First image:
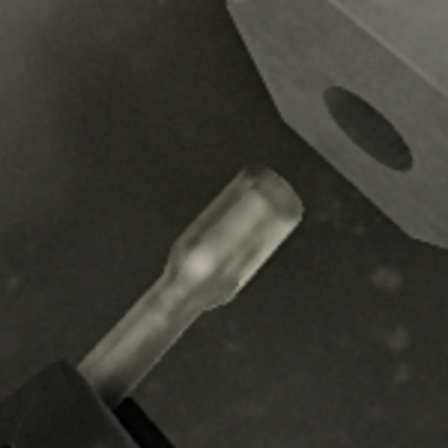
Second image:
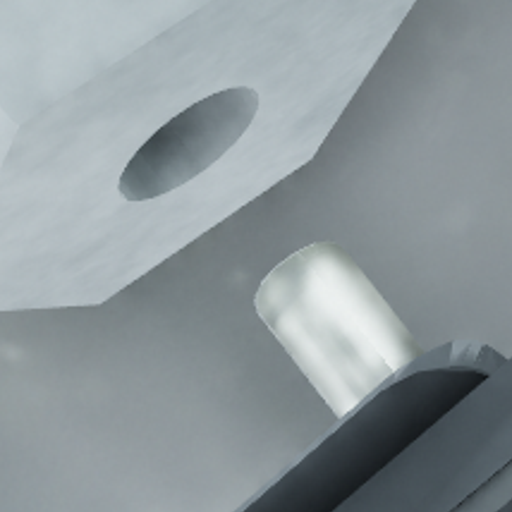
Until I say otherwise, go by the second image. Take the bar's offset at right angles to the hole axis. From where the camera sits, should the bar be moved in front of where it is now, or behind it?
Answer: in front

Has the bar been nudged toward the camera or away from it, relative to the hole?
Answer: Away from it

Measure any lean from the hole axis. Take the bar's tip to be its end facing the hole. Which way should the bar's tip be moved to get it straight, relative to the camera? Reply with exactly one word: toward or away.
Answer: toward

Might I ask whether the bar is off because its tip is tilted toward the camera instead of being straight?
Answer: No
